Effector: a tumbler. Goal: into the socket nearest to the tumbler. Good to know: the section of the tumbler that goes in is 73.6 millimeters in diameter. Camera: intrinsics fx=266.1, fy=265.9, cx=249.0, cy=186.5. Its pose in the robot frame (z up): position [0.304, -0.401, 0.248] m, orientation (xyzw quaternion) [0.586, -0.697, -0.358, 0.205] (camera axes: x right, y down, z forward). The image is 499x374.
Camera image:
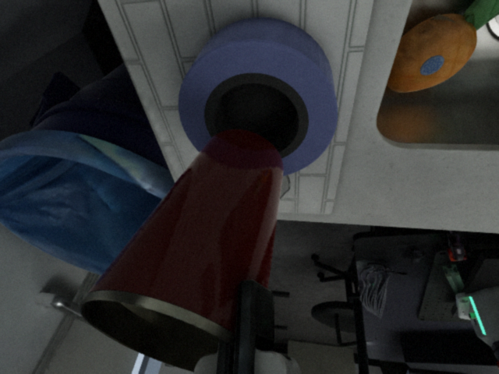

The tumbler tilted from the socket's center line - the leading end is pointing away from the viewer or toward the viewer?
away
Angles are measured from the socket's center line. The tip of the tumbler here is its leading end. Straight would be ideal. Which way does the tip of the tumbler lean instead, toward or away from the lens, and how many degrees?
Away from the lens, 4°
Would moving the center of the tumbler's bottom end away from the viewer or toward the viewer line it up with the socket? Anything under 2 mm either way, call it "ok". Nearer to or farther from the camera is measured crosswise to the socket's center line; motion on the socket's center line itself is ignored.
toward
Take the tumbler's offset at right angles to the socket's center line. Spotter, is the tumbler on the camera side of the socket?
No
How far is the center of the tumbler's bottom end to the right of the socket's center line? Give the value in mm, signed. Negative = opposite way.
-3.1
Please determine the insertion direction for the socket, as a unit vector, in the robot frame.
[0.00, 0.00, -1.00]
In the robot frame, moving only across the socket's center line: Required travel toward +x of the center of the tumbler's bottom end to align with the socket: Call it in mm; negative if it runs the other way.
17.7
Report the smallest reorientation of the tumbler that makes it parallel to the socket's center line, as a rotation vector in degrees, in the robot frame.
[5, -6, 0]
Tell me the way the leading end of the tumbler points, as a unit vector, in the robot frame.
[-0.11, -0.08, -0.99]
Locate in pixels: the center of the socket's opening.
[255, 124]
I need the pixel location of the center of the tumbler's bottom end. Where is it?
[243, 164]
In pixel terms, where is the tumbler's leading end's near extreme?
[250, 130]
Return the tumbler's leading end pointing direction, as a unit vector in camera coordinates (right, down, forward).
[0.24, -0.66, 0.71]
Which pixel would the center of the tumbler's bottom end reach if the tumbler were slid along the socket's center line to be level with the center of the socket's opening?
[248, 141]
